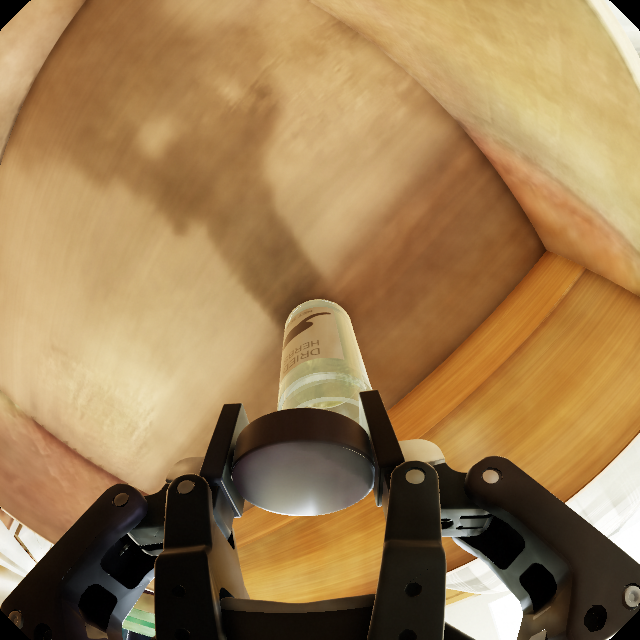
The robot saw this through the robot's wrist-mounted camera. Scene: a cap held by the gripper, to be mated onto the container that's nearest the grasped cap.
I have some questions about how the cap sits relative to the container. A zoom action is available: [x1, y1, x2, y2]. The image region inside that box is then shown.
[180, 320, 420, 560]
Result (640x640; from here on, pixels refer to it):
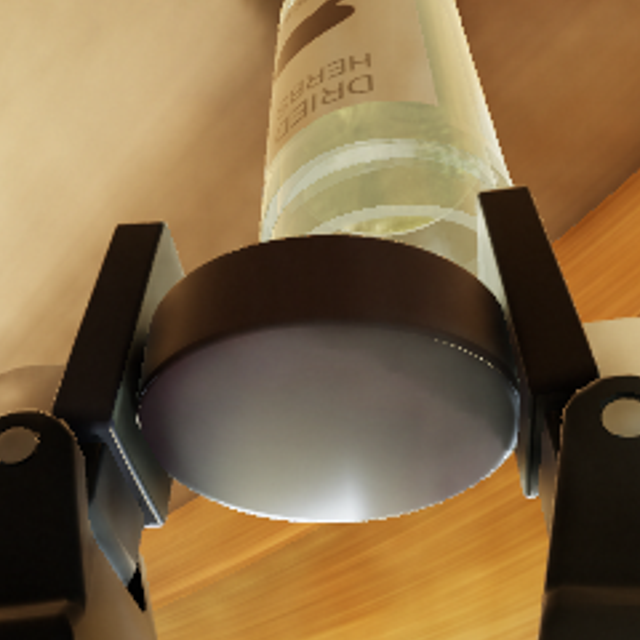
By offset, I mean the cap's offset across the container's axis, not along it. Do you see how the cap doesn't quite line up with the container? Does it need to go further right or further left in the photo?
It needs to go further right.
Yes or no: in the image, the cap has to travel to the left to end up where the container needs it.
No
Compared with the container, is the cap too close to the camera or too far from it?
Too close
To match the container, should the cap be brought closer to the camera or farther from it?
Farther
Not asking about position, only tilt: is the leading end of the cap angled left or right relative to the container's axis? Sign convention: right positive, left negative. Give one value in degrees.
0
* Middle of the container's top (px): [398, 300]
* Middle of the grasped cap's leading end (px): [329, 361]
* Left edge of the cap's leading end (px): [152, 364]
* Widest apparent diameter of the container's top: 261 px
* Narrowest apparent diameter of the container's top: 170 px
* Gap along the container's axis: 18.6 mm
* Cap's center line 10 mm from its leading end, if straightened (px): [331, 428]
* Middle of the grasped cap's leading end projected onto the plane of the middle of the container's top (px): [326, 255]
